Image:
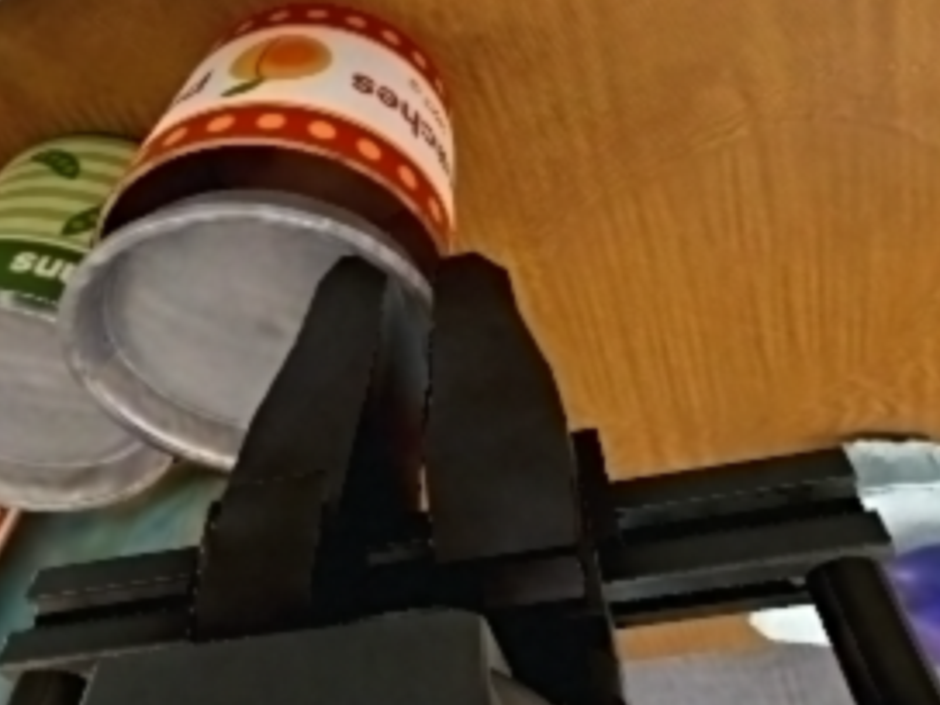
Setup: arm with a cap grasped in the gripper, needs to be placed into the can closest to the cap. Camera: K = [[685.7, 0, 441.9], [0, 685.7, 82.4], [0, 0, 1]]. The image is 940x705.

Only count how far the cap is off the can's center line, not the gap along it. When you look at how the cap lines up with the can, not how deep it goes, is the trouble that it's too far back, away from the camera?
Yes
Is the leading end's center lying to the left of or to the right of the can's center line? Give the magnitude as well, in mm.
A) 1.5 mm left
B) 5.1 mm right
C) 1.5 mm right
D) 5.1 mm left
C
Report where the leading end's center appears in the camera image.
(272, 320)
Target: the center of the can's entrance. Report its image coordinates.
(274, 284)
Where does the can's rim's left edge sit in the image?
(99, 240)
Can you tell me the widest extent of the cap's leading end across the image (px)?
341 px
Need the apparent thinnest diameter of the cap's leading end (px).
232 px
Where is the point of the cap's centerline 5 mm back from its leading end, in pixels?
(265, 343)
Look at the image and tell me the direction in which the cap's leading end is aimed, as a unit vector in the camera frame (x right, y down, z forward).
[0.01, -0.49, 0.87]
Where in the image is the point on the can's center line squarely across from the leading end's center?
(268, 305)
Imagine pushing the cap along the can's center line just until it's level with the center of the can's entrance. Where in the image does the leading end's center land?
(278, 300)
